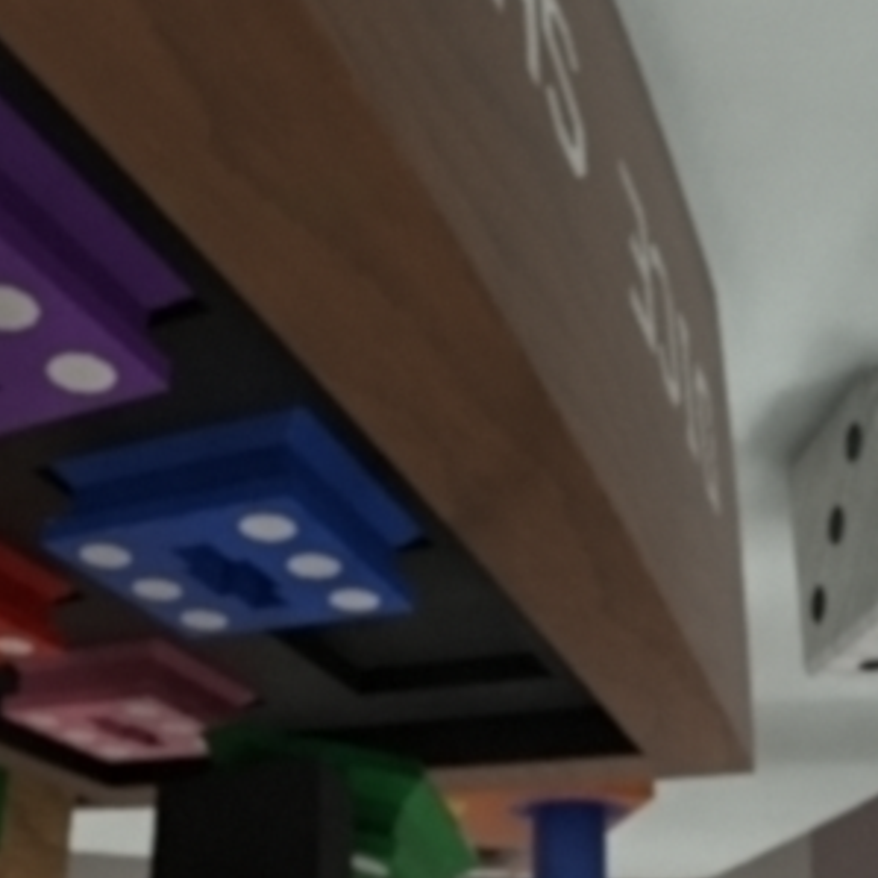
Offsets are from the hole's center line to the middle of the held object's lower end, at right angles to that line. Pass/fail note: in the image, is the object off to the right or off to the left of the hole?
Off to the left
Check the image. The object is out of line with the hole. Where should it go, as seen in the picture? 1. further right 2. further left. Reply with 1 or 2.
1
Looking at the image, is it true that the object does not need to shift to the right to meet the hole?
No
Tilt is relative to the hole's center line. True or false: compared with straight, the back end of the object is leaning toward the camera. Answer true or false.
true
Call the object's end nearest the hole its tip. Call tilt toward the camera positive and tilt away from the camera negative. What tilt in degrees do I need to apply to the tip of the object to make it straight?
+5.0°
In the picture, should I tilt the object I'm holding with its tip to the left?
Yes
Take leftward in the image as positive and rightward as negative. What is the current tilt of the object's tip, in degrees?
-16.2°
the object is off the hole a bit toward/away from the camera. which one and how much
toward, 8.6 mm
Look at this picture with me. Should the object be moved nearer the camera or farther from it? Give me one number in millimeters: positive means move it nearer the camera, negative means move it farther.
-8.6 mm
